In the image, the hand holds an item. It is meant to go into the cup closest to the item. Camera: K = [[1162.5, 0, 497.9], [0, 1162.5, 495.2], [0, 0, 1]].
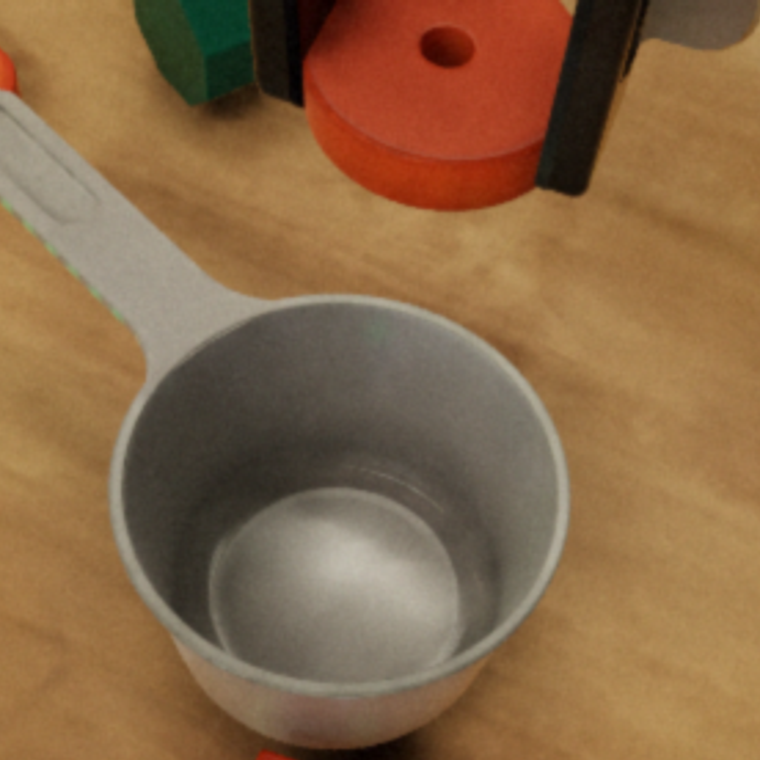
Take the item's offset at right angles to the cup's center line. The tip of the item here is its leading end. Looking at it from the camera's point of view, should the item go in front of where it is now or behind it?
front
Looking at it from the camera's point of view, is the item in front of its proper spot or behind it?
behind
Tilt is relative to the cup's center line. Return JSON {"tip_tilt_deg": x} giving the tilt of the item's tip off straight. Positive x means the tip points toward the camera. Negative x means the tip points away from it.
{"tip_tilt_deg": -3.4}
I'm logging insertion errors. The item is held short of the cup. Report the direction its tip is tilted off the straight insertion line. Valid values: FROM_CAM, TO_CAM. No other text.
FROM_CAM
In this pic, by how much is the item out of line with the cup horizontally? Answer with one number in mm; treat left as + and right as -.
-8.4 mm
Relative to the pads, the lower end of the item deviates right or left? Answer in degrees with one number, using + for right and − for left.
+0.2
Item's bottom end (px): (442,106)
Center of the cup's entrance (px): (346,476)
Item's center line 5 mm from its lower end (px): (445,78)
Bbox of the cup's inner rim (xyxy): [123, 303, 557, 682]
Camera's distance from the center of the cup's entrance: 22.2 cm
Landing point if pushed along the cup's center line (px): (398,413)
